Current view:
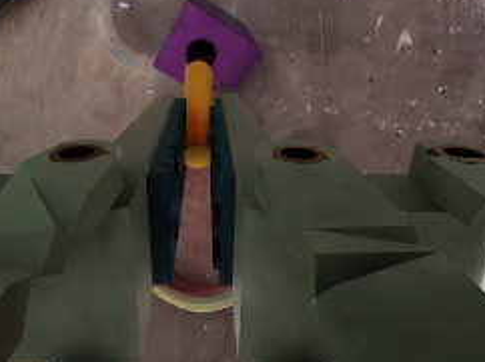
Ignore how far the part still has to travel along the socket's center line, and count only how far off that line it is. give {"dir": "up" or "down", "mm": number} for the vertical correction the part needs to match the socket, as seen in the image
{"dir": "down", "mm": 2.0}
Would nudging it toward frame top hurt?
Yes
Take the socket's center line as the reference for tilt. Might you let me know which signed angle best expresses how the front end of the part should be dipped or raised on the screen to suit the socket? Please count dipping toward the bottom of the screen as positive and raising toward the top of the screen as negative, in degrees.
+15°
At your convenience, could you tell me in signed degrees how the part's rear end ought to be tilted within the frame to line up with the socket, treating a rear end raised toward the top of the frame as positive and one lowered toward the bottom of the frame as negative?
+15°
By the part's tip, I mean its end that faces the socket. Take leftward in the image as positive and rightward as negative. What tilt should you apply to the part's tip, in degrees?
-4°
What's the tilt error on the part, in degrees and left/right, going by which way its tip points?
4° left
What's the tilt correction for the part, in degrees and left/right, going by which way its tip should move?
4° right
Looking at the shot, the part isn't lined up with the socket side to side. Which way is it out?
Right
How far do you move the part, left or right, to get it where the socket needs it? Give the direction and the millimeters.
1.3 mm left
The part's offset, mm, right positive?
1.3 mm
